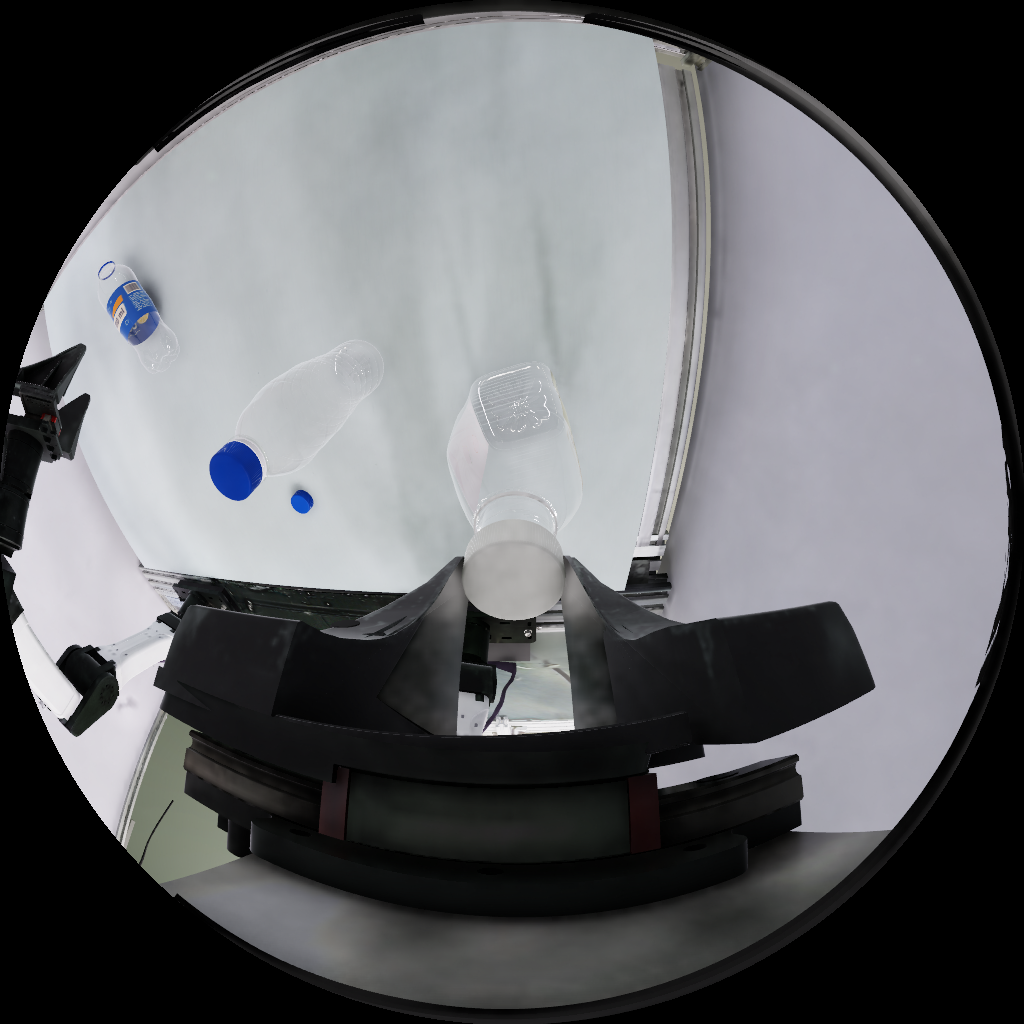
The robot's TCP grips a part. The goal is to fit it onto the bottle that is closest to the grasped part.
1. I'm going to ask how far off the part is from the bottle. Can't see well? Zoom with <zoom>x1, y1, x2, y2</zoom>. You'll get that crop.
<zoom>440, 460, 590, 610</zoom>
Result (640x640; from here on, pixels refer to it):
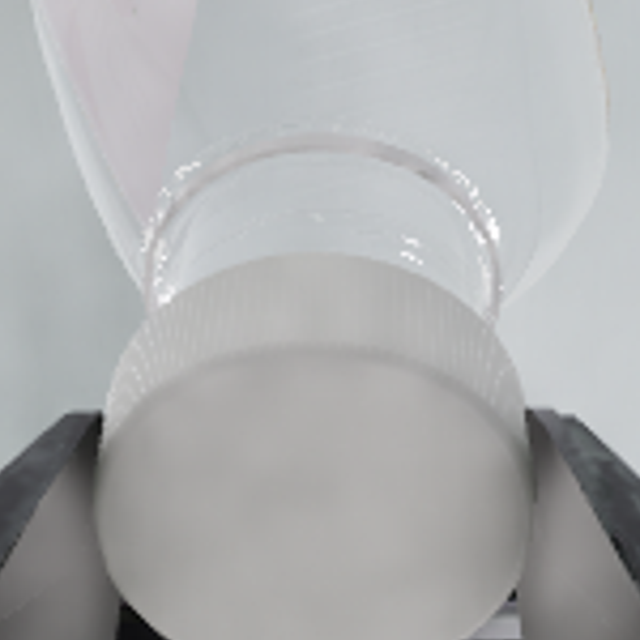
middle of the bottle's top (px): [319, 383]
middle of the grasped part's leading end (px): [316, 433]
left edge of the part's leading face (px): [107, 426]
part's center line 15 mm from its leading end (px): [313, 528]
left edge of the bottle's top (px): [150, 378]
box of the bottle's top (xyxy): [153, 249, 487, 499]
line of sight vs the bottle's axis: 42°
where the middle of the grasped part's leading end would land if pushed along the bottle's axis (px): [318, 350]
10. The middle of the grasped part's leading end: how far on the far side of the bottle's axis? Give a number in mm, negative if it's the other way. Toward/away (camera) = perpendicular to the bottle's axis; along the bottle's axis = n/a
-4.7
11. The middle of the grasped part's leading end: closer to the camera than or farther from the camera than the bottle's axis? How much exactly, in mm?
closer, 4.7 mm
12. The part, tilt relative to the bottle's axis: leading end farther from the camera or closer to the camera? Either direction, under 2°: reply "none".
farther
